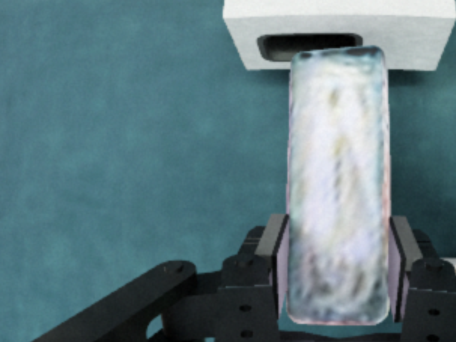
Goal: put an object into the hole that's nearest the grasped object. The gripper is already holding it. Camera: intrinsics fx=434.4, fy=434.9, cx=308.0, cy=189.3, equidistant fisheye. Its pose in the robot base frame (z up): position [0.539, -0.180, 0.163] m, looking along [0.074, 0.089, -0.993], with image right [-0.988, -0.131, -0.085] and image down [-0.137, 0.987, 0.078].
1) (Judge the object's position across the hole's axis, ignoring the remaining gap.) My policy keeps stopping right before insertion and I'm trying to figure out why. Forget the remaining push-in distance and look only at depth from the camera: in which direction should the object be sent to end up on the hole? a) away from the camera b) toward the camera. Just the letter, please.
a

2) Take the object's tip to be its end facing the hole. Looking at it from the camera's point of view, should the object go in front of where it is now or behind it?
behind

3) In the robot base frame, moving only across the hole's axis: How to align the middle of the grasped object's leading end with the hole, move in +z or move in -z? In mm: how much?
-z, 4.0 mm

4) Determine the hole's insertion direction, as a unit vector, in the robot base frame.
[0.12, -0.95, -0.28]

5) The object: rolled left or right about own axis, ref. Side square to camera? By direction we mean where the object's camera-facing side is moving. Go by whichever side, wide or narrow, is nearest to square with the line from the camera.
Left

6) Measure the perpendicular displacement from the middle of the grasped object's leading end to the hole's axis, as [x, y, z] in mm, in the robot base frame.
[12.1, 2.7, -4.0]

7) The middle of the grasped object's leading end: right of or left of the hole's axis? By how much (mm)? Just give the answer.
Right, 12.1 mm

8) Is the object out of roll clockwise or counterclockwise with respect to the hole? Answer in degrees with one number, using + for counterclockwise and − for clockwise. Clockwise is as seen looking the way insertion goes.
11.0

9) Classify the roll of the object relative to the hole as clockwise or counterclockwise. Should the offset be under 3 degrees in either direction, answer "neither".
Counterclockwise

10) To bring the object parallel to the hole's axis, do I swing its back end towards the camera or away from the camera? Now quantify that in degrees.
Away, 0.9 degrees

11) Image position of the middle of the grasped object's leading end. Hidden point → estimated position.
[339, 56]

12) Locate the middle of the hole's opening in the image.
[310, 47]

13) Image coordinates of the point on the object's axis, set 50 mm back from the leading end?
[339, 174]

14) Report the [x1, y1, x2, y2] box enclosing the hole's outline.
[260, 34, 356, 60]

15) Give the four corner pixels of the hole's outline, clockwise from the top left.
[260, 36], [356, 34], [355, 59], [268, 60]

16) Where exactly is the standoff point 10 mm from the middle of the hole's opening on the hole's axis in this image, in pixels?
[309, 68]

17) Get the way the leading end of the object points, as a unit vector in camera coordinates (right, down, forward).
[0.02, -0.98, 0.22]

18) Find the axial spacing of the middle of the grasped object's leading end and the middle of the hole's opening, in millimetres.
6.5 mm

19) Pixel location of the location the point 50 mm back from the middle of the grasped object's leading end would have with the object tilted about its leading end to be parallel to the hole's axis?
[338, 174]

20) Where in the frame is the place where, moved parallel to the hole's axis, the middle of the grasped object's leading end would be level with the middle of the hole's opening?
[339, 42]

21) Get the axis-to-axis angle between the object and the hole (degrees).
1.0 degrees
